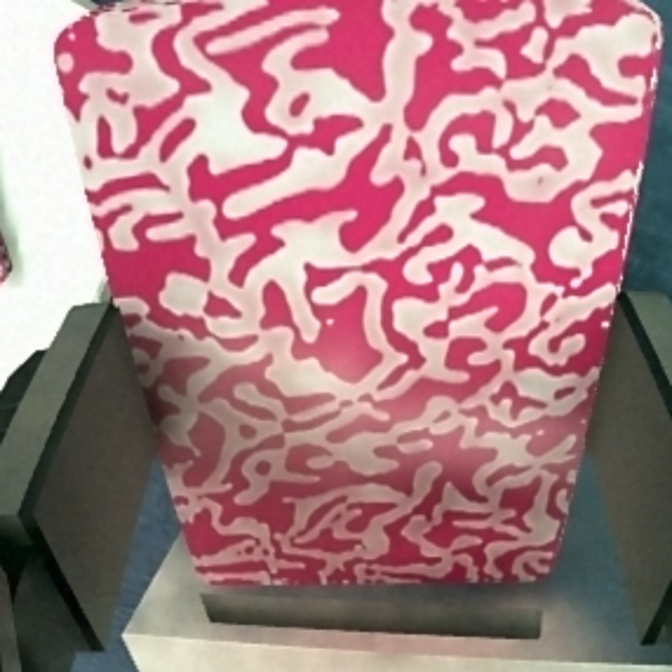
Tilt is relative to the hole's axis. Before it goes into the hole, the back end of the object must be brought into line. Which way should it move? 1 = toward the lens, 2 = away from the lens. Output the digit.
2

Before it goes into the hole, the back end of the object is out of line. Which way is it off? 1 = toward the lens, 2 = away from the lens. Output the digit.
1

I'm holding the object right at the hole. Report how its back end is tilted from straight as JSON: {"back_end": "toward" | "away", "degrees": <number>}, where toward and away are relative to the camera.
{"back_end": "toward", "degrees": 11}

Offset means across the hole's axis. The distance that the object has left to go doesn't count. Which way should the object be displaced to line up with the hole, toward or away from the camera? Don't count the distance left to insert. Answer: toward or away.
toward

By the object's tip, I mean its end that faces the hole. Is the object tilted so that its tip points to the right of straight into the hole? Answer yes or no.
no

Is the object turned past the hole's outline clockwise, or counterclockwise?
counterclockwise

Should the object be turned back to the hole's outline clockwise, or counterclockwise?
clockwise

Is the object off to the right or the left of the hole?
It's off to the right.
